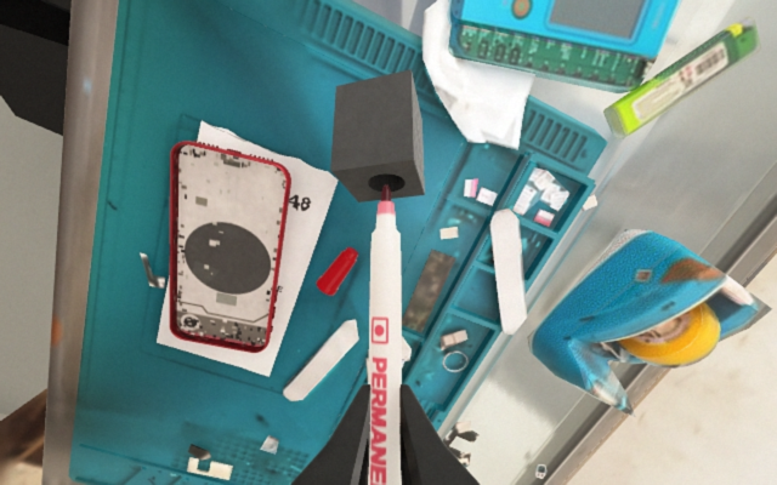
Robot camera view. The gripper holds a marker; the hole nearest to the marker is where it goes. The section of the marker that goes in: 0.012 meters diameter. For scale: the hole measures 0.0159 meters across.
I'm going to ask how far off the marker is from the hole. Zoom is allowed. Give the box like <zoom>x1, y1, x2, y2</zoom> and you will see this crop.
<zoom>330, 150, 460, 280</zoom>
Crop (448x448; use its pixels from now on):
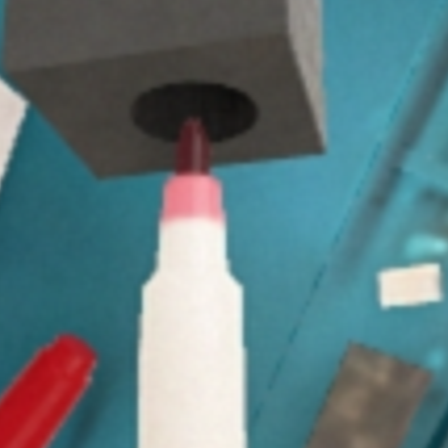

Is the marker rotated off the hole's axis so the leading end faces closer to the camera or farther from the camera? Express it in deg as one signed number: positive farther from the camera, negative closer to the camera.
-4
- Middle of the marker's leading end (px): [193, 119]
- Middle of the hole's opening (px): [194, 114]
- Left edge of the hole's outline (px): [129, 114]
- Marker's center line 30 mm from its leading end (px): [191, 359]
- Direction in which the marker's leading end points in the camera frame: [0.00, -0.98, 0.22]
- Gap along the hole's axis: 1 mm
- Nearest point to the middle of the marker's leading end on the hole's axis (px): [194, 120]
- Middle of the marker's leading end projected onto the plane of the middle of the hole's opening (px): [193, 113]
